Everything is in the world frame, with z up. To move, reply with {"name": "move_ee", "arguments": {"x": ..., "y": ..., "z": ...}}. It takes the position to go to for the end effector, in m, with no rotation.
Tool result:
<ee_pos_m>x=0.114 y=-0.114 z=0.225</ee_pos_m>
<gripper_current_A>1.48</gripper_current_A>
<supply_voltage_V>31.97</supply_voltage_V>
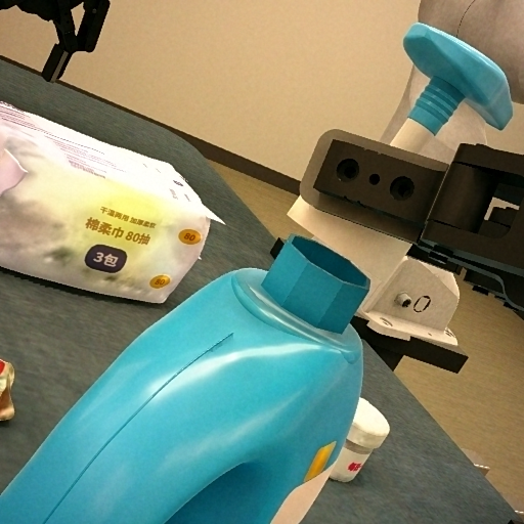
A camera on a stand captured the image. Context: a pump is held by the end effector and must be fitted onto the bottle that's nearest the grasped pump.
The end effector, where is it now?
x=0.114 y=-0.114 z=0.225
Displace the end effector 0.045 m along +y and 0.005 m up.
{"name": "move_ee", "arguments": {"x": 0.114, "y": -0.069, "z": 0.230}}
